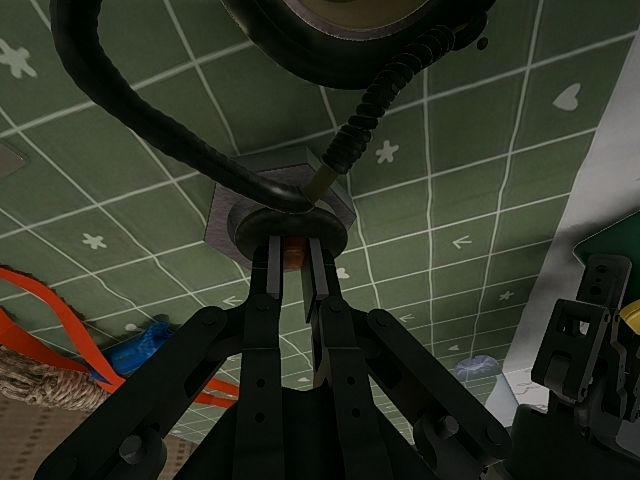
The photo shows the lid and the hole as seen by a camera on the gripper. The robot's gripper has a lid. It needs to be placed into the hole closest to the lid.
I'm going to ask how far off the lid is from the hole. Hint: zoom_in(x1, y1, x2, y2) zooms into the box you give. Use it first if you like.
zoom_in(170, 90, 400, 320)
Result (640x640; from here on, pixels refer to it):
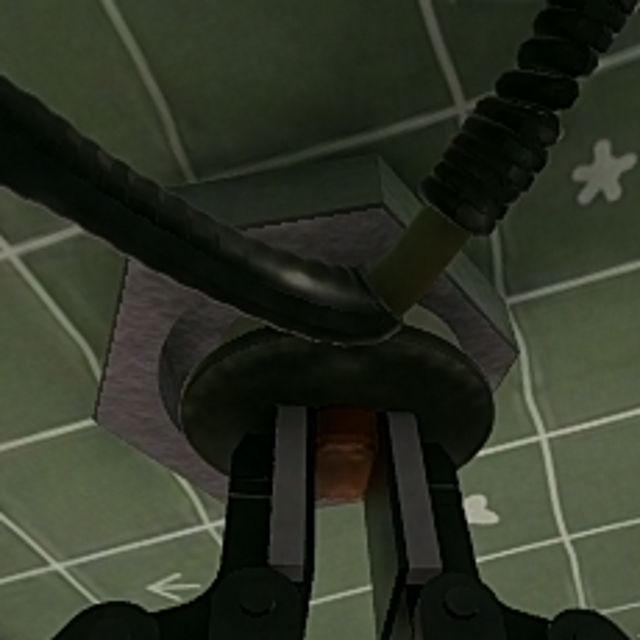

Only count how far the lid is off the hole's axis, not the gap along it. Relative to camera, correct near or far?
Far

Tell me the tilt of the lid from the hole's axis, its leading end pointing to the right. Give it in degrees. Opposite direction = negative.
+1

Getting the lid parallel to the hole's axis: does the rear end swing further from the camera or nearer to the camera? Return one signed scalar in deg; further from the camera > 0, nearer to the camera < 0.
-13

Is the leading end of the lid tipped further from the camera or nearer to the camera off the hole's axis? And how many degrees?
nearer, 13 degrees

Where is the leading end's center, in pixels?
(340, 370)

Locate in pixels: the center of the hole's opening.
(305, 388)

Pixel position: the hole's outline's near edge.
(300, 267)

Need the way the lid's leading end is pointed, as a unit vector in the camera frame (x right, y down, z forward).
[-0.06, -0.84, 0.55]

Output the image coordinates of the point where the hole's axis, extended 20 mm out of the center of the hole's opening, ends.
(304, 456)

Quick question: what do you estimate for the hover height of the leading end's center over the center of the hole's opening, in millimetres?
6.8 mm

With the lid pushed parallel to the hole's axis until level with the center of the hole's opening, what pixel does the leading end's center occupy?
(339, 348)

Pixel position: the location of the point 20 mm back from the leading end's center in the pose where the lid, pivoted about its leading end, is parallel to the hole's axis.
(343, 441)
